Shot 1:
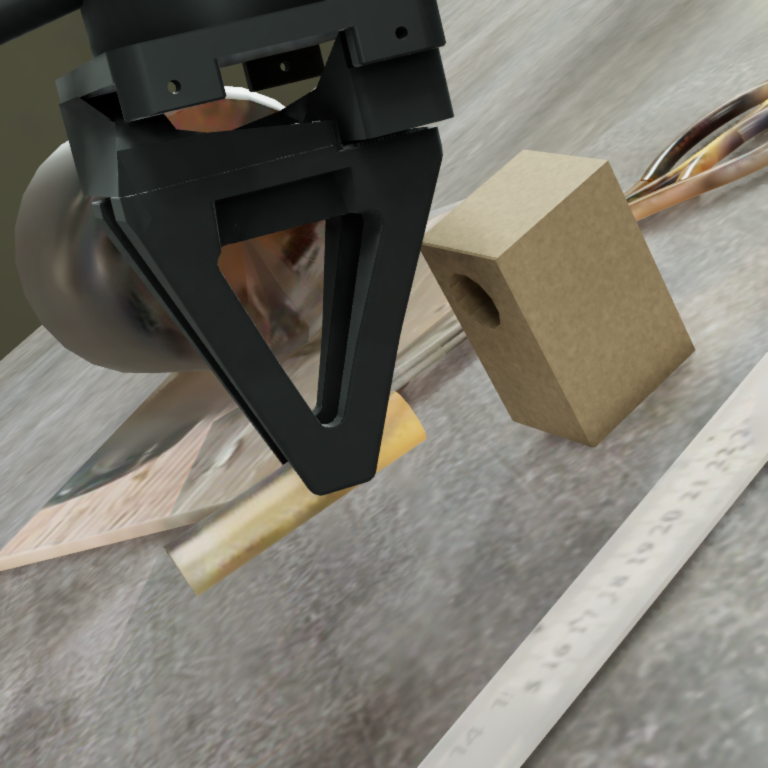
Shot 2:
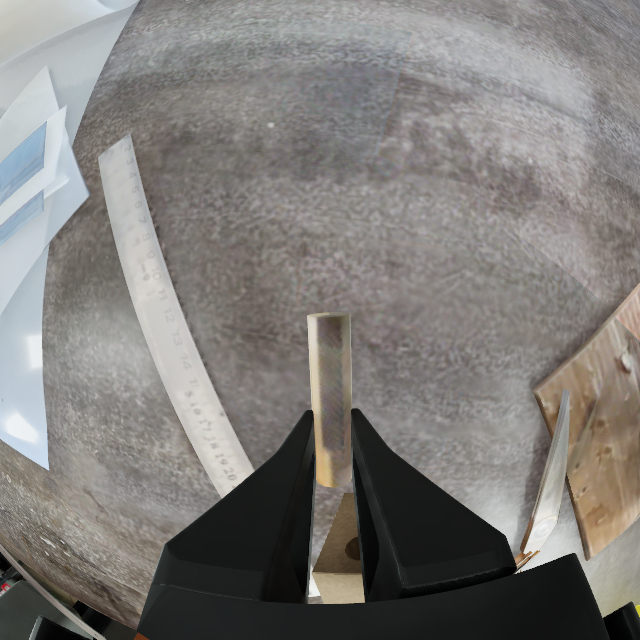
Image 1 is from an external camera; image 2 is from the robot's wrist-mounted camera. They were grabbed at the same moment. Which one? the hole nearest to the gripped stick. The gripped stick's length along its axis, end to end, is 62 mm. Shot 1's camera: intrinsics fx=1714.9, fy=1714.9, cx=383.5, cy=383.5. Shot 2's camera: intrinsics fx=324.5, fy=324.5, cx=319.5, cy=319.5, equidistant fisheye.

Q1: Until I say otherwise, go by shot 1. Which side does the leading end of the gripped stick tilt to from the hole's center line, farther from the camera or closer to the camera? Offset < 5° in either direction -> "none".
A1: Closer

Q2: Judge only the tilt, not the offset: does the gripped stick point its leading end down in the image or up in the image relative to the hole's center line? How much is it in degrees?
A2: Down, 7°

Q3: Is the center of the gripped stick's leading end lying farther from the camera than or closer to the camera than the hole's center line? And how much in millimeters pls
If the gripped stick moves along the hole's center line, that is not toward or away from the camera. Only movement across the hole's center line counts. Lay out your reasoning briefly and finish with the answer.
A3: Shot 1: leading end at [408, 414], hole at [474, 300]
Shot 2: leading end at [334, 477], hole at [365, 546]
Let g be the gap along the axis, d the offset away from shot 1's camera, and s the offset downward in shot 1
s ≈ 9.4 mm
In shot 1 it looks 28.2 mm out along the axis: 0.91 g + 0.41 d - 0.01 s = 28.2
In shot 2 it looks -5.0 mm across the axis (right is positive): 0.98 d - 0.22 s = -5.0
Solving: g = 32.4 mm, d = -3.0 mm
Answer: Closer, 3.0 mm

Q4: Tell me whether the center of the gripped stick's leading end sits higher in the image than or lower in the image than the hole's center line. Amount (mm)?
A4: Lower, 9.4 mm
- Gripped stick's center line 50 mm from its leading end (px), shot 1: [225, 540]
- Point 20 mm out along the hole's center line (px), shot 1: [415, 353]
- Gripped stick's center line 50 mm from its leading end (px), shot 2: [329, 350]
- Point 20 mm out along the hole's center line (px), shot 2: [356, 511]
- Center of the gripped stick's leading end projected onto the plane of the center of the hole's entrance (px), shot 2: [350, 537]
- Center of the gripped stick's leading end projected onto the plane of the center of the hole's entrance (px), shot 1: [505, 327]
